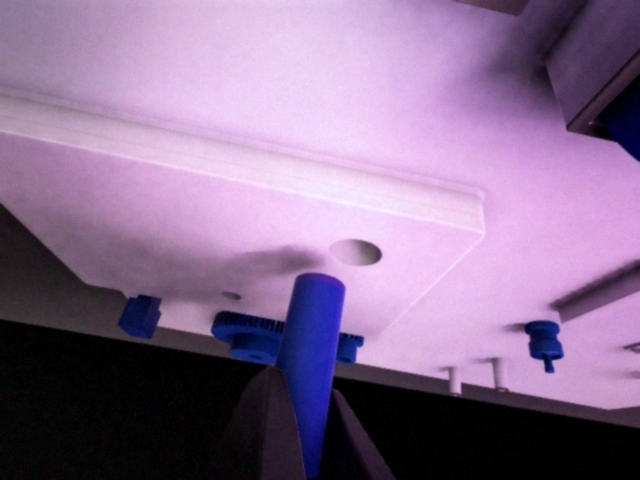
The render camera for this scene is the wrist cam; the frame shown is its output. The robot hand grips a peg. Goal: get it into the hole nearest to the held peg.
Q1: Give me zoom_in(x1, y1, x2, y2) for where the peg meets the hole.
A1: zoom_in(220, 200, 470, 450)
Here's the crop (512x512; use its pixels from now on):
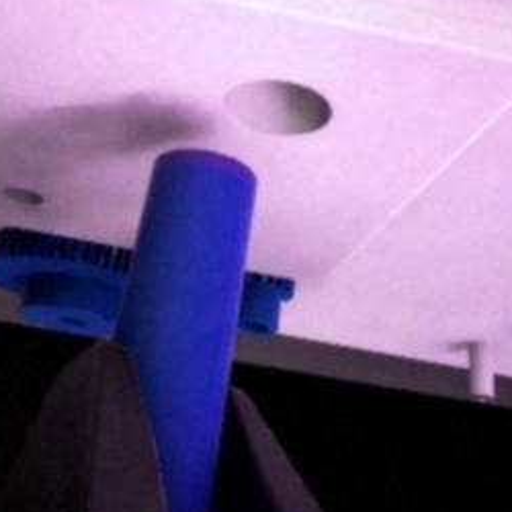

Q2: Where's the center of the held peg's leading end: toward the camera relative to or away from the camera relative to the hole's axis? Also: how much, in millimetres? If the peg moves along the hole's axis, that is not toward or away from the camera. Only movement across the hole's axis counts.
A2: Away, 2.4 mm

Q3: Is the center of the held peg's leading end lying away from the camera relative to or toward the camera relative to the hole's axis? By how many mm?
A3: Away, 2.4 mm

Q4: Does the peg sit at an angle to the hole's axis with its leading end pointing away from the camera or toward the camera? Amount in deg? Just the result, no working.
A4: 0°

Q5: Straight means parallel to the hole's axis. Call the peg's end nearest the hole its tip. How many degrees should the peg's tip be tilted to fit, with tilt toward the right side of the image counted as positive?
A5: -2°

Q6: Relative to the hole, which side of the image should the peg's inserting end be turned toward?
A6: Left

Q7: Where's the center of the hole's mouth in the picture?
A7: (276, 110)

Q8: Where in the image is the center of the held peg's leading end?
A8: (205, 171)

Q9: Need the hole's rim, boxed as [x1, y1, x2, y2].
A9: [222, 80, 331, 136]

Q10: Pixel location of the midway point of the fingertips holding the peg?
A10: (165, 378)

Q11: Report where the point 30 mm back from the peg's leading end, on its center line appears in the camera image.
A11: (165, 380)

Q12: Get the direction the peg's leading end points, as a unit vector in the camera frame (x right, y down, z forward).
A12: [0.18, -0.84, 0.52]

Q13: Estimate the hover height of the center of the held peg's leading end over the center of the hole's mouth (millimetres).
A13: 10.9 mm

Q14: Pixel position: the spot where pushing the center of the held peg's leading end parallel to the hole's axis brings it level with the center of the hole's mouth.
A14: (215, 109)

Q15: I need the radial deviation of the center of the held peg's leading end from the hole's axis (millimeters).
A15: 9.8 mm
